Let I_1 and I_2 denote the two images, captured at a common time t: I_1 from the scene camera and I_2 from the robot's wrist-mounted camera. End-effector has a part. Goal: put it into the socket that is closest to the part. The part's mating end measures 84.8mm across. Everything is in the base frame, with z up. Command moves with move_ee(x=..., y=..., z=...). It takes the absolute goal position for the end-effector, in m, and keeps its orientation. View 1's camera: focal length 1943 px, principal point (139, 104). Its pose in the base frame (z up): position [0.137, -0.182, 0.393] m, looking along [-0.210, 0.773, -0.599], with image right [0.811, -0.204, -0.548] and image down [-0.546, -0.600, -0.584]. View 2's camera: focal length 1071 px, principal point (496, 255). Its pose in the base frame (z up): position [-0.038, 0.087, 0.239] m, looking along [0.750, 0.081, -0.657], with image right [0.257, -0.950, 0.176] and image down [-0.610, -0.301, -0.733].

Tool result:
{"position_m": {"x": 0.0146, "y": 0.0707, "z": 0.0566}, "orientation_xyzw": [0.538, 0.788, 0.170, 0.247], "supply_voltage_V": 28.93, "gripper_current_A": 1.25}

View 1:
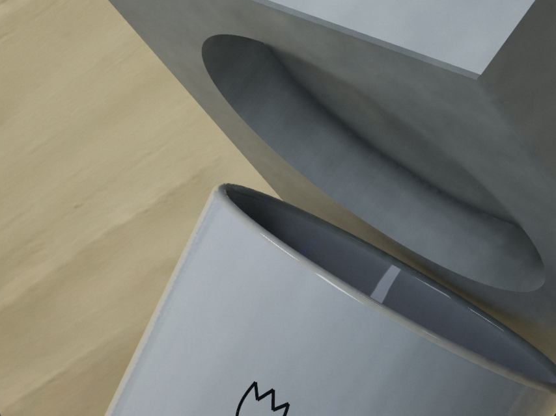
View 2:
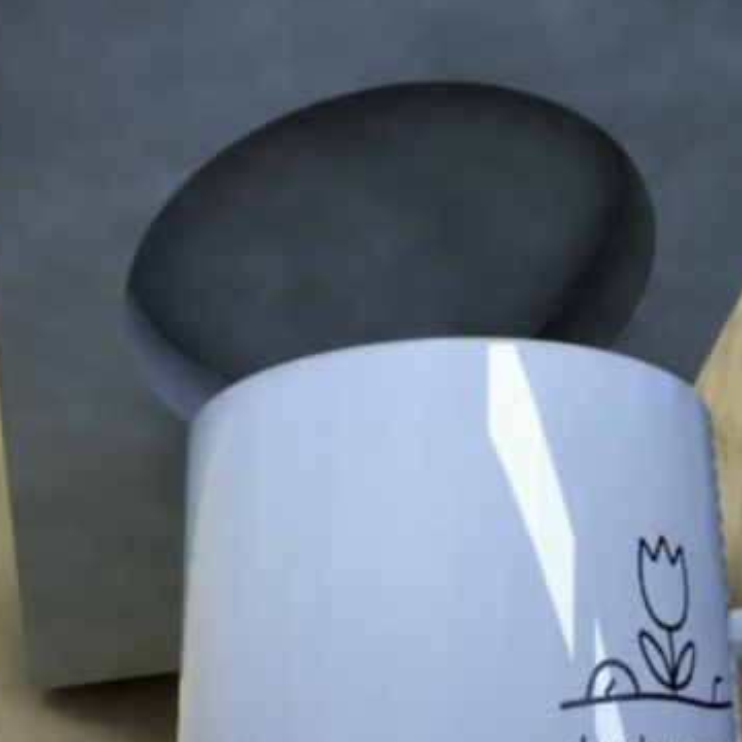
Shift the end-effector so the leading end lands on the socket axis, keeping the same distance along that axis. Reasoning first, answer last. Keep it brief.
Now at {"x": 0.0146, "y": 0.0707, "z": 0.0566}
Move by {"x": -0.0037, "y": 0.0064, "z": 0.0183}
x: 0.0146 - 0.0037 = 0.0109
y: 0.0707 + 0.0064 = 0.0771
z: 0.0566 + 0.0183 = 0.0749
So: move_ee(x=0.0109, y=0.0771, z=0.0749)
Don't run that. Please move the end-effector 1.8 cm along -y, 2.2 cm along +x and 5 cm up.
move_ee(x=0.0366, y=0.0527, z=0.1066)
